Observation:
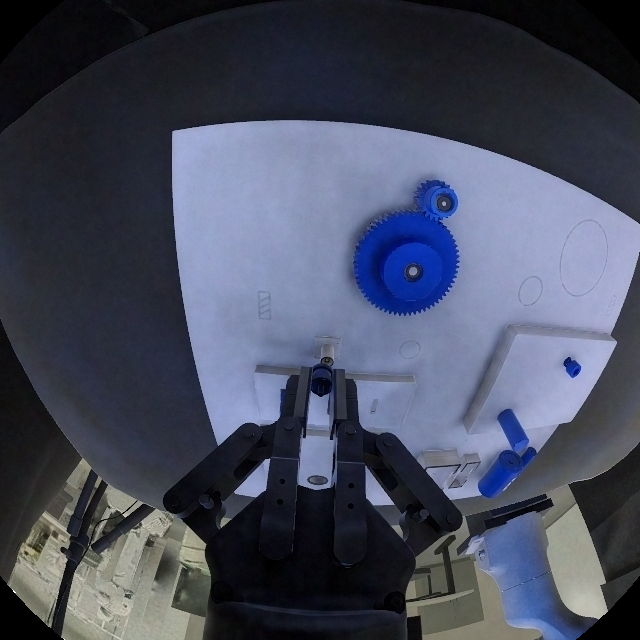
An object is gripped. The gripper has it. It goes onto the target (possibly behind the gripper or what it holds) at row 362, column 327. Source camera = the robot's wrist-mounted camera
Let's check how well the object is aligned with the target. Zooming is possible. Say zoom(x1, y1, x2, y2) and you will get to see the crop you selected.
zoom(270, 330, 370, 430)
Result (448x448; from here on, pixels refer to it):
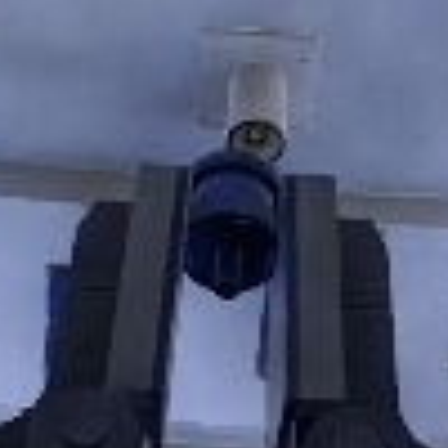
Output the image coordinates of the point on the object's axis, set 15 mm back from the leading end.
(229, 254)
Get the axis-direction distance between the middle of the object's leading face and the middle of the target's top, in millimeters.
2
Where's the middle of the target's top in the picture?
(255, 145)
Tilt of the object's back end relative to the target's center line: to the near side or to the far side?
near side
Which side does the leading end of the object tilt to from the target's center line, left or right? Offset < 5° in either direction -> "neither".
neither
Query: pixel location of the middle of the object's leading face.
(233, 190)
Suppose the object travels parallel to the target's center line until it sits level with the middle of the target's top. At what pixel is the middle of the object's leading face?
(233, 181)
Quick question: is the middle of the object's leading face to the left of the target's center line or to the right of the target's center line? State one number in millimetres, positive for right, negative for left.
-3
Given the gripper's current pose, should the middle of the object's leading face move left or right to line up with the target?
right
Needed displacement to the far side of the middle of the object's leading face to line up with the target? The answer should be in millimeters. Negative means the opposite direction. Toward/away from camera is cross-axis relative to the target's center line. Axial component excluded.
-7
